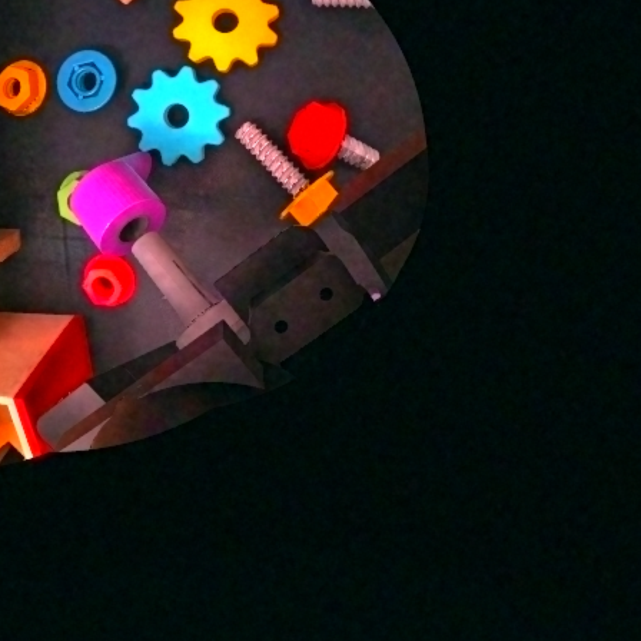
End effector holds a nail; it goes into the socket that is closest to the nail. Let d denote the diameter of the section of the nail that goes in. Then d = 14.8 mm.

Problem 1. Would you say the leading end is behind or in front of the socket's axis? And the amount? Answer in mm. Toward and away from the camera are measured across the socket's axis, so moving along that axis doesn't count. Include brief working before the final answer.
Leading end at [144, 241], socket at [133, 229]
Gap along the axis ≈ 7.2 mm
Pushed straight in, it lands at [135, 231]
Its miss has a component of 2.1 px away from the viewer
Scale that way ≈ 1.11 px/mm
Offset = 2.1 / 1.11 = 1.9 mm
Answer: Behind, 1.9 mm
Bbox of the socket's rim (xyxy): [119, 216, 148, 242]
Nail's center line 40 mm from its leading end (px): [199, 310]
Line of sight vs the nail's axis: 67 degrees
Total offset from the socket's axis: 1.9 mm
